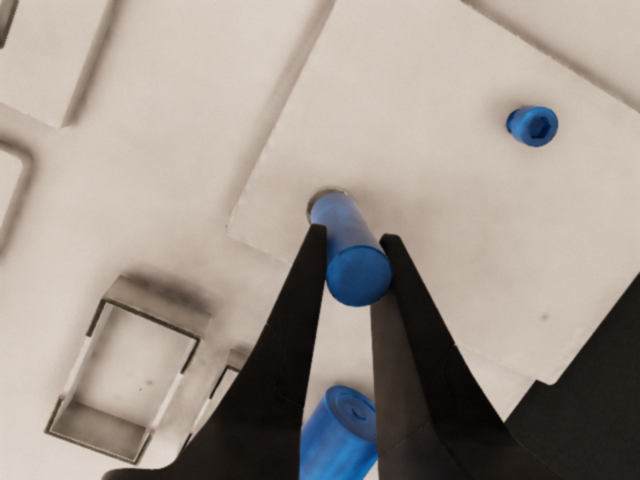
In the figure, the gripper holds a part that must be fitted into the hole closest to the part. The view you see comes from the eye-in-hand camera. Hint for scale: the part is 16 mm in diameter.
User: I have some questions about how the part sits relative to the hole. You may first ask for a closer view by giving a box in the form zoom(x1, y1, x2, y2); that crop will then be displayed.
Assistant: zoom(230, 100, 410, 280)
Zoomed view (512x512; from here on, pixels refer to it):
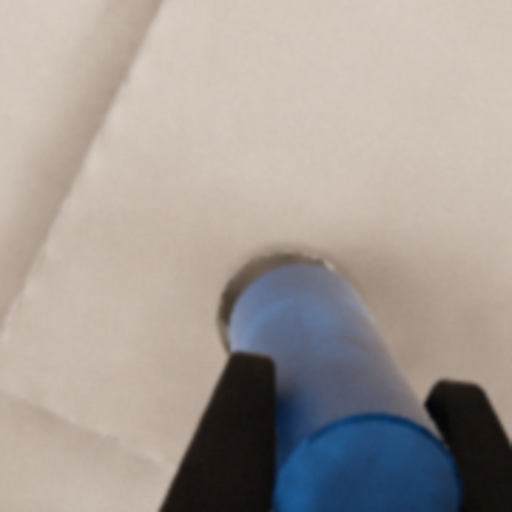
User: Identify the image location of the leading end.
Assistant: (298, 329)
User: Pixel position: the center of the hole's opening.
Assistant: (286, 319)
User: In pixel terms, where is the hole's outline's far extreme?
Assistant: (303, 381)
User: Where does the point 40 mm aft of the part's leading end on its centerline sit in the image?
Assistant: (352, 464)
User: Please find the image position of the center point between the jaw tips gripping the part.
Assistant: (332, 394)
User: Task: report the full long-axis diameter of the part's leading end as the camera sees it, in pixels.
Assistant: 140 px
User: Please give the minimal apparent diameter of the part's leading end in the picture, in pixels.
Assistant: 132 px
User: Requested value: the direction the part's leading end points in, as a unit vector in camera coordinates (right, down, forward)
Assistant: [-0.09, -0.34, 0.94]
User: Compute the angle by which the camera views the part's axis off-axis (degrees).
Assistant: 19°
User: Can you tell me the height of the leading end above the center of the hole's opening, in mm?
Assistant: 19.2 mm
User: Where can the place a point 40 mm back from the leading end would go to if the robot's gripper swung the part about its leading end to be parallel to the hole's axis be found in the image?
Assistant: (335, 456)
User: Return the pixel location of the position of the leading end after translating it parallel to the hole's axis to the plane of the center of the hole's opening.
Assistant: (285, 287)
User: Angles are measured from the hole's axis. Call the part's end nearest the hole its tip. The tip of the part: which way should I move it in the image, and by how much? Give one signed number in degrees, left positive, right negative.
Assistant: -2°
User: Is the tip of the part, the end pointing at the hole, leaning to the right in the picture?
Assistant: No
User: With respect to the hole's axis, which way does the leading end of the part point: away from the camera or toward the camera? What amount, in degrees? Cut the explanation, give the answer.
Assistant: toward, 2°
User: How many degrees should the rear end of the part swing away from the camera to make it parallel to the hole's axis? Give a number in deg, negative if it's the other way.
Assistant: -2
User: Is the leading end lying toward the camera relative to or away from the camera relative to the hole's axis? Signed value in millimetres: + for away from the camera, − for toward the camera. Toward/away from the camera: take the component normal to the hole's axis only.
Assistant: -4.0
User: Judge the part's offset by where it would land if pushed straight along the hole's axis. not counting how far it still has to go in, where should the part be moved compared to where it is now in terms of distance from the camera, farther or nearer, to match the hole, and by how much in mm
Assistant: farther, 4.0 mm
